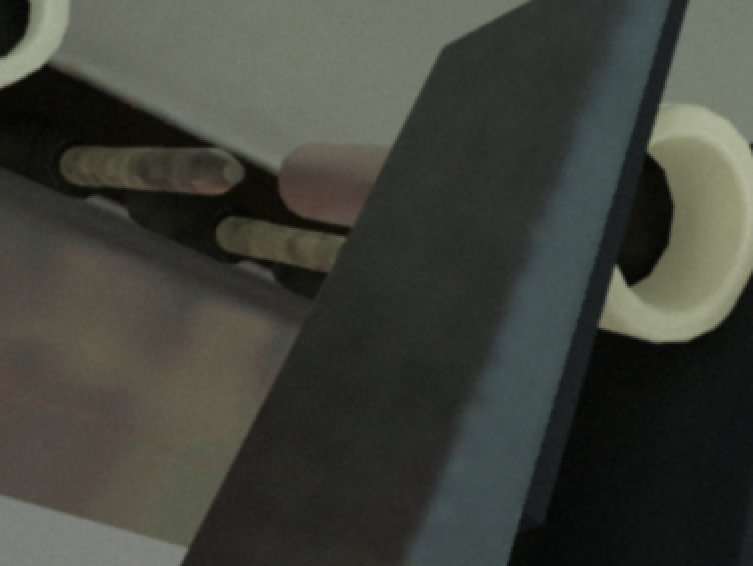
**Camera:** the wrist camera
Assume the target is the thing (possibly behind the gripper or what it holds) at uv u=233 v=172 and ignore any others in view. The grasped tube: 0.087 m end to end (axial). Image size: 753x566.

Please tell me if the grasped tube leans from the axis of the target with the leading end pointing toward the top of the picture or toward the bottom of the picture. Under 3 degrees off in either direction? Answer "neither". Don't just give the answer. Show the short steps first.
Leading end at (313, 180)
50 mm back along its center line: (475, 199)
If it were straight, that would be at (474, 189)
The difference has a component of 10.4 px toward the bottom of the picture
At about 8.48 px/mm, that's 10.4 / 8.48 = 1.2 mm
Its rear end leans asin(1.2 / 50) = 1° that way, so its leading end points toward the top of the picture
So: neither
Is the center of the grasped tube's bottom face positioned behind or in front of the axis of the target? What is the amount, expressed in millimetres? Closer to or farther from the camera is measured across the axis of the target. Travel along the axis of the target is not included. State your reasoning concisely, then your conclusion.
Leading end at (313, 180), target at (233, 172)
Gap along the axis ≈ 28.9 mm
Pushed straight on, it lands at (253, 177)
Its miss has a component of 19.9 px away from the viewer
Scale that way ≈ 5.39 px/mm
Offset = 19.9 / 5.39 = 3.7 mm
So: Behind, 3.7 mm
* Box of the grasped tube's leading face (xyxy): [277, 143, 349, 218]
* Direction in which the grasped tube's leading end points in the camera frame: [-0.52, -0.07, 0.85]
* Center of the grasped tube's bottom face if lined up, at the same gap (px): (292, 174)
